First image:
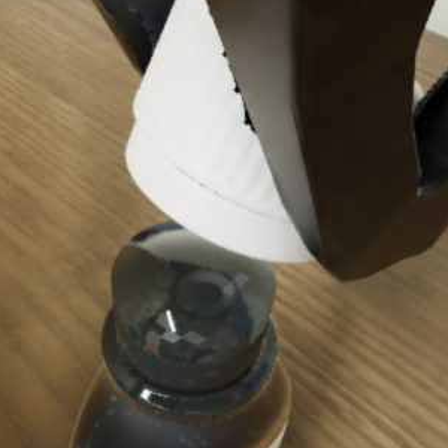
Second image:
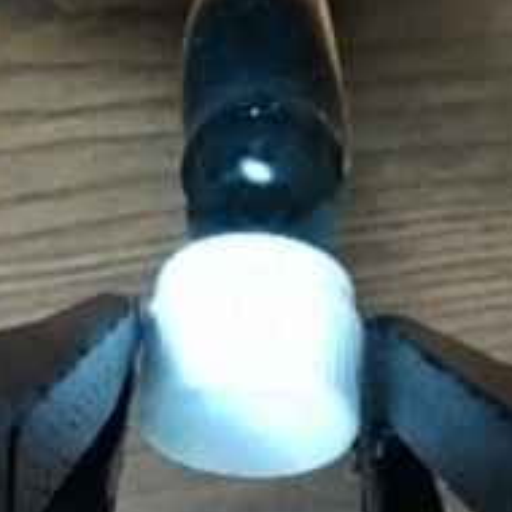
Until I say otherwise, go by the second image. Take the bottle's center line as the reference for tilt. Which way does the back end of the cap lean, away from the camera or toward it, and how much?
Away from the camera, 23 degrees.

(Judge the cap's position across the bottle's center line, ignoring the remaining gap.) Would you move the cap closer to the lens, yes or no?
Yes
